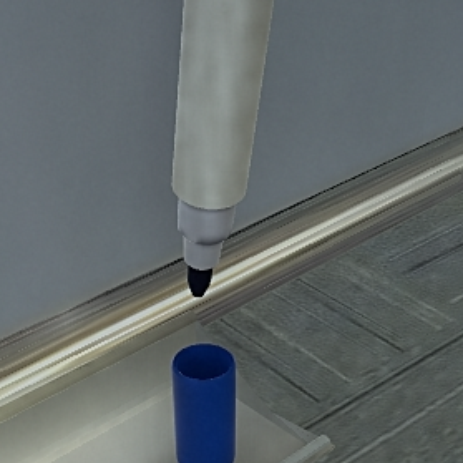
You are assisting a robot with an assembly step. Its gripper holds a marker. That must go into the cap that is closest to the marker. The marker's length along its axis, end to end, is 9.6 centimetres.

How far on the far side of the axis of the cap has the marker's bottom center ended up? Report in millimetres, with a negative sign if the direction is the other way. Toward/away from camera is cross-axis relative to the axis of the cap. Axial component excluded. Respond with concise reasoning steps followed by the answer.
Bottom at (197, 295), cap at (203, 361)
Gap along the axis ≈ 11.9 mm
Pushed straight in, it lands at (198, 355)
Its miss has a component of 6.2 px away from the camera
Scale that way ≈ 3.67 px/mm
Offset = 6.2 / 3.67 = 1.7 mm
Final answer: 1.7

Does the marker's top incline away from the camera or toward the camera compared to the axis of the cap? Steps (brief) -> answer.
Bottom at (197, 295)
30 mm back along its center line: (215, 129)
If it were straight, that would be at (195, 118)
The difference has a component of 9.3 px toward the camera
At about 2.9 px/mm, that's 9.3 / 2.9 = 3.2 mm
Its top leans asin(3.2 / 30) = 6° that way, so its bottom points away from the camera
Final answer: Toward

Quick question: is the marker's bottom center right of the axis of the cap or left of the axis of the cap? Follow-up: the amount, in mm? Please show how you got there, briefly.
Bottom at (197, 295), cap at (203, 361)
Gap along the axis ≈ 11.9 mm
Pushed straight in, it lands at (198, 355)
Its miss has a component of 5.3 px left
Scale that way ≈ 6.03 px/mm
Offset = 5.3 / 6.03 = 0.9 mm
Final answer: Left, 0.9 mm

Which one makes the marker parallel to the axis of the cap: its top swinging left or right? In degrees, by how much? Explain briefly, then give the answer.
Bottom at (197, 295)
30 mm back along its center line: (215, 129)
If it were straight, that would be at (195, 118)
The difference has a component of 19.1 px right
At about 7.17 px/mm, that's 19.1 / 7.17 = 2.7 mm
Its top leans asin(2.7 / 30) = 5° that way, so its bottom points left
Final answer: Left, 5°

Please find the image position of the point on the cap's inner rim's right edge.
(230, 361)

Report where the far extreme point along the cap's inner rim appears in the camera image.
(203, 345)
